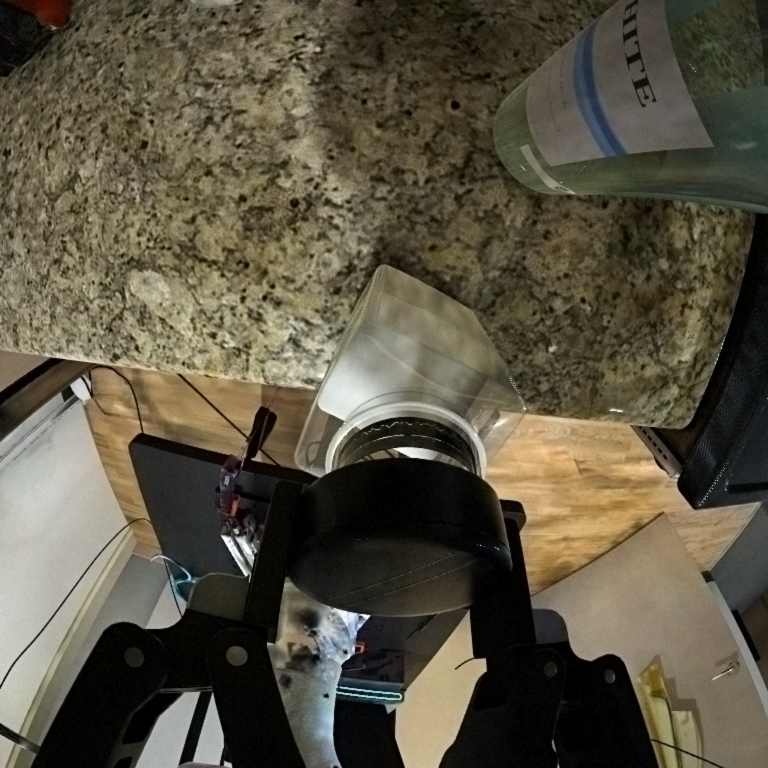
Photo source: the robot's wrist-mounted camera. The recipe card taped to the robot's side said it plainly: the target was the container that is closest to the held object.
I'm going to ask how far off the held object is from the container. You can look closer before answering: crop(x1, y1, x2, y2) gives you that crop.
crop(230, 280, 540, 590)
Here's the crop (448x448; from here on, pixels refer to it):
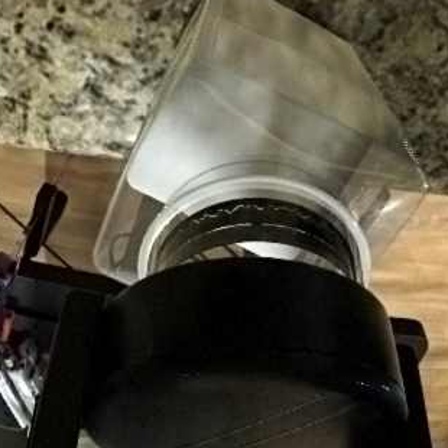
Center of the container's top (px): [255, 326]
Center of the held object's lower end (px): [244, 349]
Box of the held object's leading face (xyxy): [98, 255, 389, 408]
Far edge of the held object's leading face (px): [244, 409]
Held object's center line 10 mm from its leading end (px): [244, 396]
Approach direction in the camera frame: [0.04, -0.46, 0.89]
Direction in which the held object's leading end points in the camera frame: [0.02, -0.61, 0.79]
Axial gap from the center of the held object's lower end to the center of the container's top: 13.3 mm
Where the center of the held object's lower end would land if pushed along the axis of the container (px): [245, 301]
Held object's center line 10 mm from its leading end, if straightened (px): [243, 390]
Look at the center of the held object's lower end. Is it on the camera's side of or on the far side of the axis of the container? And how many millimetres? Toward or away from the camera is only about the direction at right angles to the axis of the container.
7.5 mm to the camera's side
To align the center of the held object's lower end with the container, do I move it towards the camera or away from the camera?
Away
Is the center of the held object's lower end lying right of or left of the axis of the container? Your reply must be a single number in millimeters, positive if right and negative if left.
-2.1
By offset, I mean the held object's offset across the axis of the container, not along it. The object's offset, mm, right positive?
-2.1 mm
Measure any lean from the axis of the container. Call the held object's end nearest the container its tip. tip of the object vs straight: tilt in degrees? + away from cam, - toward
-11°
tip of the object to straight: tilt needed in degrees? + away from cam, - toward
+11°
